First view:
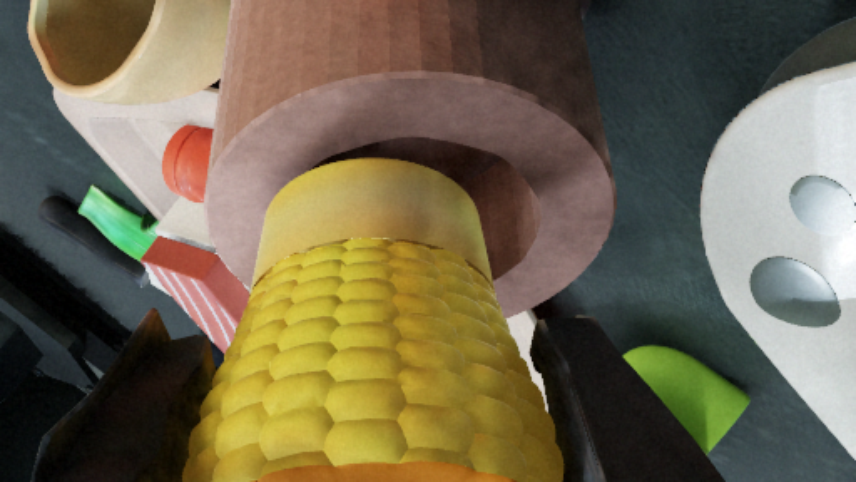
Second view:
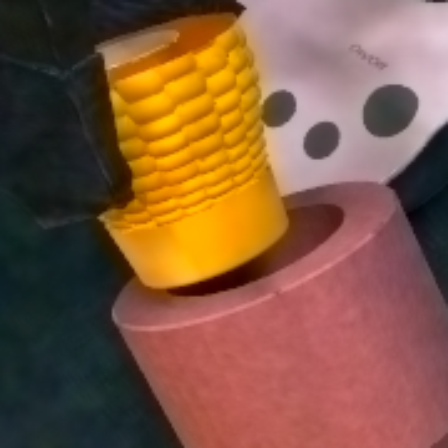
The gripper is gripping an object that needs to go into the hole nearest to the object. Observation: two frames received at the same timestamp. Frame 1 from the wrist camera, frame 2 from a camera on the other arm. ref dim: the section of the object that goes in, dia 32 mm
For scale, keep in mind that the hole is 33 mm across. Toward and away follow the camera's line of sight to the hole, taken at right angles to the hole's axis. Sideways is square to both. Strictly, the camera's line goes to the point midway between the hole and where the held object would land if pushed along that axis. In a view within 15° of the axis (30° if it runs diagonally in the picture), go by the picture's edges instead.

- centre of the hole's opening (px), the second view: (257, 248)
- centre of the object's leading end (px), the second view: (217, 252)

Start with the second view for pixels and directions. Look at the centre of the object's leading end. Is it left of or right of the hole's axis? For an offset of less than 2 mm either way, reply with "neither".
left

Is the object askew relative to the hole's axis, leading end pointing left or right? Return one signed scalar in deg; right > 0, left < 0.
-1.3
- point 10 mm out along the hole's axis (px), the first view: (413, 292)

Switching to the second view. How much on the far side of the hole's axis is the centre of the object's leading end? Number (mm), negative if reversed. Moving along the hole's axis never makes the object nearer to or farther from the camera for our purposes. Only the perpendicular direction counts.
-2
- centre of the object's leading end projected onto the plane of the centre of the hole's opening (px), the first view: (372, 206)
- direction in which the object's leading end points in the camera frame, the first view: [-0.04, -0.80, 0.60]
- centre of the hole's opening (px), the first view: (411, 227)
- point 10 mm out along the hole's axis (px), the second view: (233, 201)
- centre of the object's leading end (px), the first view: (372, 225)
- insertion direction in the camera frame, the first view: [-0.04, -0.79, 0.61]
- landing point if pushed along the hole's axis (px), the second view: (225, 266)
